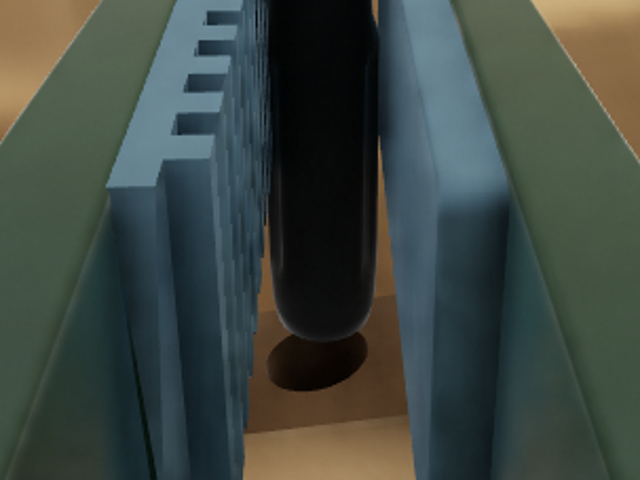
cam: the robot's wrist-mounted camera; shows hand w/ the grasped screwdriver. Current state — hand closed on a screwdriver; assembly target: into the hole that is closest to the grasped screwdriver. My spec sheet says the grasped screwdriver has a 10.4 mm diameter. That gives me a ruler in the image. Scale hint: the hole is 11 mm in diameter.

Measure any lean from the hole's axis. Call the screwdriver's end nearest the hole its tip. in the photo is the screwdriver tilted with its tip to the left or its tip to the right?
left
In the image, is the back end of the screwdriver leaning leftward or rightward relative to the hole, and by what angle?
Rightward, 8°
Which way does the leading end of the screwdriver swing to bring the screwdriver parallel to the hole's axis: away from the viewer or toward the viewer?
toward
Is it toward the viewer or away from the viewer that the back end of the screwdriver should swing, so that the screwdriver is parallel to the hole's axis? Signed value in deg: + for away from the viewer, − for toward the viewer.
10
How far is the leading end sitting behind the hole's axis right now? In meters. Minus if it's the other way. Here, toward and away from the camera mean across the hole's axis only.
-0.0045
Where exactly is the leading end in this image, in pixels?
x=324, y=315
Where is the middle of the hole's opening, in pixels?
x=316, y=356
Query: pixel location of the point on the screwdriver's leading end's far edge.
x=319, y=283
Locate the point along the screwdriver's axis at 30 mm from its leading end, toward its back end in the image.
x=320, y=45
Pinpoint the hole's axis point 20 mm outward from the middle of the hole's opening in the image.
x=281, y=184
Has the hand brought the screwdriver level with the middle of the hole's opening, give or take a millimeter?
no
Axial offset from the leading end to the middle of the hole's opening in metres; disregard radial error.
0.0073 m
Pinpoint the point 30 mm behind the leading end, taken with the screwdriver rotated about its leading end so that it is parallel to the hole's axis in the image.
x=267, y=30
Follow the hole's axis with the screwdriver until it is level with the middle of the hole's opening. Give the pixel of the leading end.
x=337, y=378
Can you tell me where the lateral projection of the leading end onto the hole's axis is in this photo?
x=304, y=295
